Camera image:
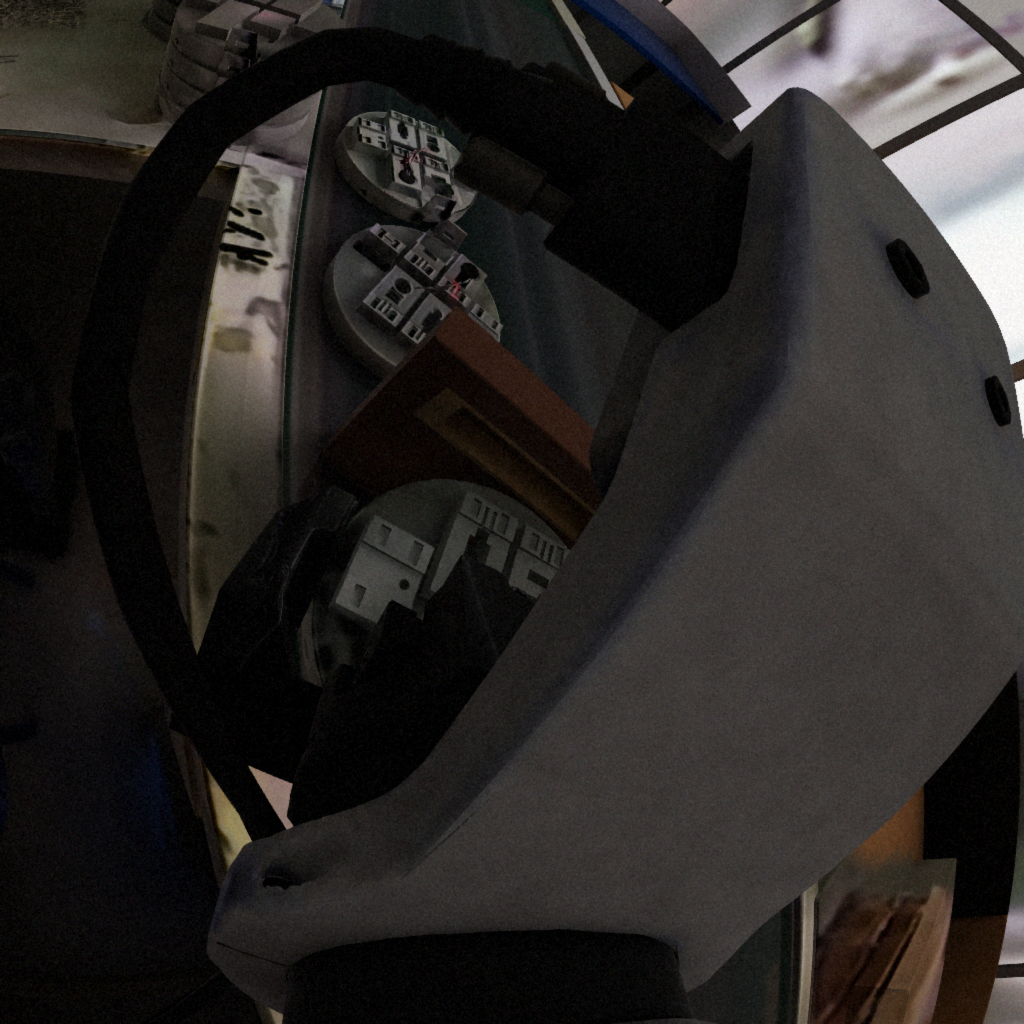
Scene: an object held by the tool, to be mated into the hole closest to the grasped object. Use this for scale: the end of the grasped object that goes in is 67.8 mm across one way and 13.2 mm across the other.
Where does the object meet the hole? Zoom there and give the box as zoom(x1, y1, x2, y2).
zoom(300, 300, 640, 640)
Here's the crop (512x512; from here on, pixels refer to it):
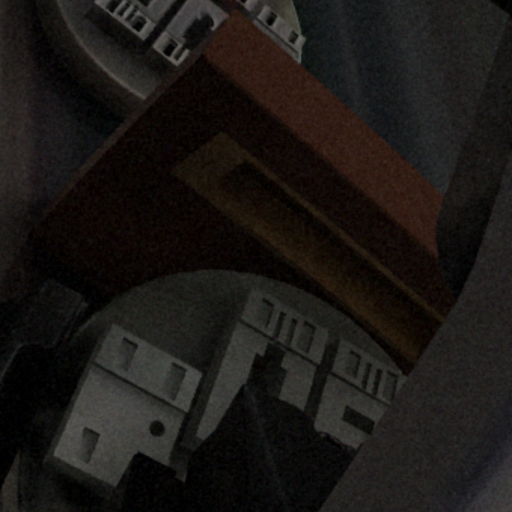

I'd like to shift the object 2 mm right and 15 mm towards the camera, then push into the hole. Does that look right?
No. Swing the object's tail end 3.7° left and 2.0° away from the camera, pivoting on its leading end. Twist it 6.9° clockwise, as seen from its tail end. Then make that move, and push it straight in.
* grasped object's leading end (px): (313, 312)
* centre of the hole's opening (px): (339, 269)
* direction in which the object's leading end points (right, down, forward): [0.24, -0.79, 0.57]
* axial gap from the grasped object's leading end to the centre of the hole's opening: 4 mm
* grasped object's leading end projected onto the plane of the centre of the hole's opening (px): (319, 298)
